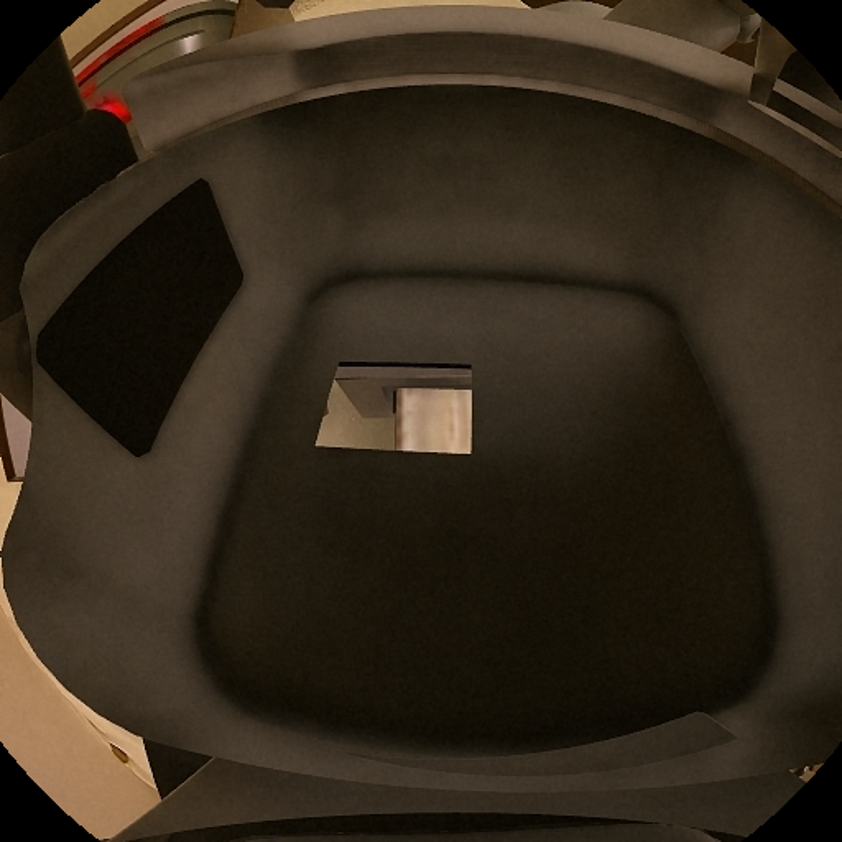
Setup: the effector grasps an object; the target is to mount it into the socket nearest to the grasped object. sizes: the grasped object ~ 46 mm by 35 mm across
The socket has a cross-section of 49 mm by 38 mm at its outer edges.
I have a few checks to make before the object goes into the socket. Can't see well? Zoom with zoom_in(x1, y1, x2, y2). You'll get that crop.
zoom_in(360, 270, 600, 510)
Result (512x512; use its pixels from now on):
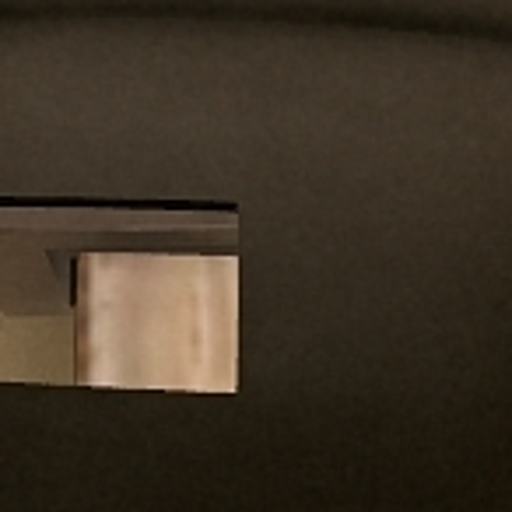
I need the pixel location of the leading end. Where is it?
(189, 286)
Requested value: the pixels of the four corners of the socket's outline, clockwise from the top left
(43, 248), (302, 244), (277, 304), (68, 307)
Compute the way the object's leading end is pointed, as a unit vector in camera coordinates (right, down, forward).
[-0.01, -0.96, 0.28]
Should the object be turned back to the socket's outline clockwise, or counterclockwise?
counterclockwise
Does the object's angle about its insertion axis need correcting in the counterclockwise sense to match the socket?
Yes.
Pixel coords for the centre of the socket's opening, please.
(173, 278)
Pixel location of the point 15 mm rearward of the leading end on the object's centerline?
(191, 357)
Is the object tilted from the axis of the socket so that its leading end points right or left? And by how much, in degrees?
left, 1°
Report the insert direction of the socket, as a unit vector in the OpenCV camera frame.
[0.00, -0.96, 0.28]
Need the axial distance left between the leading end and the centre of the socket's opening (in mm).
2.7 mm
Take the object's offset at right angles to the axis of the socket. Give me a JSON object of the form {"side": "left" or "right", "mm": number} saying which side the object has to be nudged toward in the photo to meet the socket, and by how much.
{"side": "left", "mm": 3.3}
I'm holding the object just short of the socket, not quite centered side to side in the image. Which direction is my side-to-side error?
Rightward.
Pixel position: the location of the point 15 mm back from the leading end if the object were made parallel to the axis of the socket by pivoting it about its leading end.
(190, 357)
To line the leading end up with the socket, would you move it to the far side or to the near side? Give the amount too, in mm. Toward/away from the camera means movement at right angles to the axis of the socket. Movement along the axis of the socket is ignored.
Hard to tell from this view: somewhere between 0.0 mm and 10.0 mm to the far side. A closer look or another angle would help.
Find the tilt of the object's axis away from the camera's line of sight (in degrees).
71°
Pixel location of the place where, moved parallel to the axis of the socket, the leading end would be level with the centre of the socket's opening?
(188, 273)
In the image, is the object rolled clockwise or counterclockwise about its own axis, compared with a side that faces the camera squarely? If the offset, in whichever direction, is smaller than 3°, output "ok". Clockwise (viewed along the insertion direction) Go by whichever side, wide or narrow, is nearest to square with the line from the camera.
clockwise
